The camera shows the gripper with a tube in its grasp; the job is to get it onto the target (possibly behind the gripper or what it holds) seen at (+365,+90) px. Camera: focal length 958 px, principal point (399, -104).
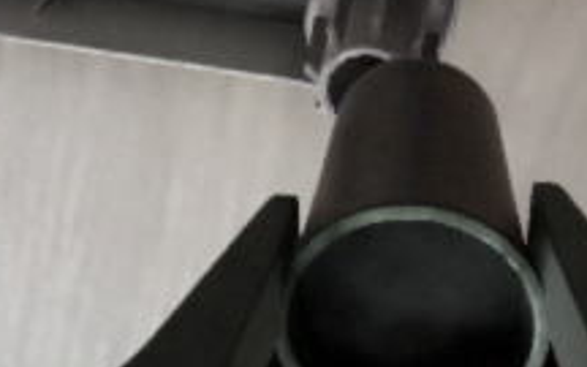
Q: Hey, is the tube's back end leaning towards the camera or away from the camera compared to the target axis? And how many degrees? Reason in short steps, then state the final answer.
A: Leading end at (417, 127)
30 mm back along its center line: (412, 265)
If it were straight, that would be at (410, 266)
The difference has a component of 1.5 px towards the camera
At about 7.86 px/mm, that's 1.5 / 7.86 = 0.2 mm
Its back end leans asin(0.2 / 30) = 0° that way
So: 0°

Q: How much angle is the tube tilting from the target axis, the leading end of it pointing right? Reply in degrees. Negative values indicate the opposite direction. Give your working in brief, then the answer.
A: Leading end at (417, 127)
30 mm back along its center line: (412, 265)
If it were straight, that would be at (410, 266)
The difference has a component of 2.2 px right
At about 9.18 px/mm, that's 2.2 / 9.18 = 0.2 mm
Its back end leans asin(0.2 / 30) = 0° that way
So: 0

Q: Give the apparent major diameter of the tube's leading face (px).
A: 162 px

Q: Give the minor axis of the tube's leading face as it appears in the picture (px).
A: 145 px

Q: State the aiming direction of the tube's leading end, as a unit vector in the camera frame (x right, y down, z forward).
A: [0.03, -0.27, 0.96]

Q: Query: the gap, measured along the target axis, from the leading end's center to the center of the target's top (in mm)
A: 4.8 mm

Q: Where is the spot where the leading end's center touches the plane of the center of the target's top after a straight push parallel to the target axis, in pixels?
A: (417, 111)
